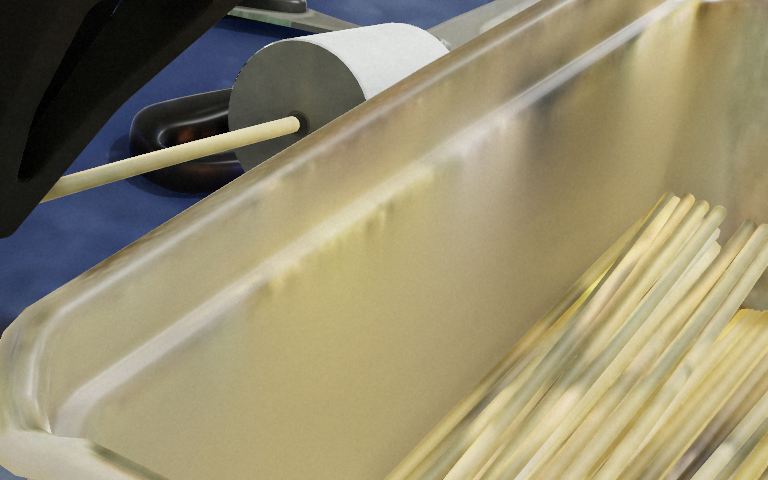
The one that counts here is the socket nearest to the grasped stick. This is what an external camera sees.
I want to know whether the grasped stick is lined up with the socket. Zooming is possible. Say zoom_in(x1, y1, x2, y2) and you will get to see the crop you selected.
zoom_in(220, 70, 330, 180)
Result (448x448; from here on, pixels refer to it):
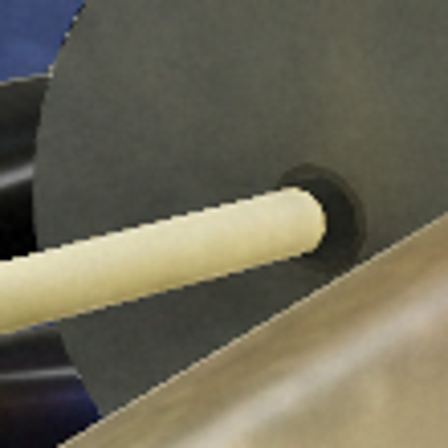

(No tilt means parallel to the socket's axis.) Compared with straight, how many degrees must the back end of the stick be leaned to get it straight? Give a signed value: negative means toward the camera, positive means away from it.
-2°

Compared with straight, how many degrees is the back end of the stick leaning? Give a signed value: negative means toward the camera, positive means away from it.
+2°

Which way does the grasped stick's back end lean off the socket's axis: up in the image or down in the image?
Down

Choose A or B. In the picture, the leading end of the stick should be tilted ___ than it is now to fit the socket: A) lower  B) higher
A

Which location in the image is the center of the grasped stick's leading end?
[297, 221]

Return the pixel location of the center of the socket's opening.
[317, 219]

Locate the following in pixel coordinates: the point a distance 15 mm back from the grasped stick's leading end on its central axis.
[152, 261]

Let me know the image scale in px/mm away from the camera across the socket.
14.6

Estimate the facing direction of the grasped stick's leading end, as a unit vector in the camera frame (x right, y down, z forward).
[0.50, -0.20, 0.84]

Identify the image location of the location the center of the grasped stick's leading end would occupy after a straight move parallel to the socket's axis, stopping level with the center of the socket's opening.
[320, 215]

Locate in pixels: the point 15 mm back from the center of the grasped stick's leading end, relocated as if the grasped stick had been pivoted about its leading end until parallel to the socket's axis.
[156, 253]

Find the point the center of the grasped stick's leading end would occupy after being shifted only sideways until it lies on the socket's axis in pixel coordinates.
[293, 224]
